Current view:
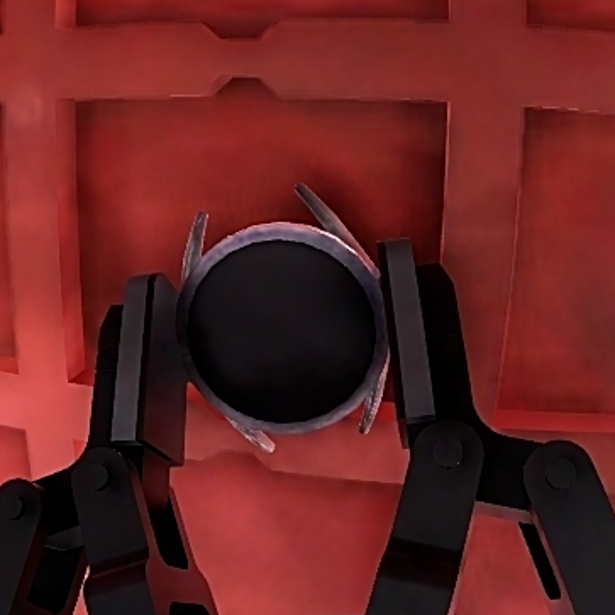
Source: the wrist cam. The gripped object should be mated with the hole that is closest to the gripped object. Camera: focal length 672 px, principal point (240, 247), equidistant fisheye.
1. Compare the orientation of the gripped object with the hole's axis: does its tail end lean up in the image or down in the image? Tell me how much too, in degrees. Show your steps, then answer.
Leading end at (286, 322)
10 mm back along its center line: (280, 334)
If it were straight, that would be at (277, 336)
The difference has a component of 2.7 px up in the image
At about 4.5 px/mm, that's 2.7 / 4.5 = 0.6 mm
Its tail end leans asin(0.6 / 10) = 3° that way, so its leading end points down in the image
Final answer: 3 degrees up
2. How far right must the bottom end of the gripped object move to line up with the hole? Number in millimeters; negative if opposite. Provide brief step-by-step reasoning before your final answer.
Leading end at (286, 322), hole at (236, 257)
Gap along the axis ≈ 1.8 mm
Pushed straight in, it lands at (287, 319)
Its miss has a component of 51.6 px right
Scale that way ≈ 4.34 px/mm
Offset = 51.6 / 4.34 = 11.9 mm
Final answer: -11.9
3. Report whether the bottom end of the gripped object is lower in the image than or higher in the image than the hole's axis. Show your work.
Leading end at (286, 322), hole at (236, 257)
Gap along the axis ≈ 1.8 mm
Pushed straight in, it lands at (287, 319)
Its miss has a component of 58.7 px down in the image
Scale that way ≈ 4.28 px/mm
Offset = 58.7 / 4.28 = 13.7 mm
Final answer: lower
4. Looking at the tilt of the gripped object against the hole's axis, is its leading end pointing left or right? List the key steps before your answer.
Leading end at (286, 322)
10 mm back along its center line: (280, 334)
If it were straight, that would be at (277, 336)
The difference has a component of 2.5 px right
At about 4.7 px/mm, that's 2.5 / 4.7 = 0.5 mm
Its tail end leans asin(0.5 / 10) = 3° that way, so its leading end points left
Final answer: left
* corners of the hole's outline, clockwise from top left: (53, 79), (452, 79), (425, 440), (67, 397)
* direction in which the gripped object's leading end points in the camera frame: [0.20, -0.14, 0.97]
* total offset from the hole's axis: 18.1 mm
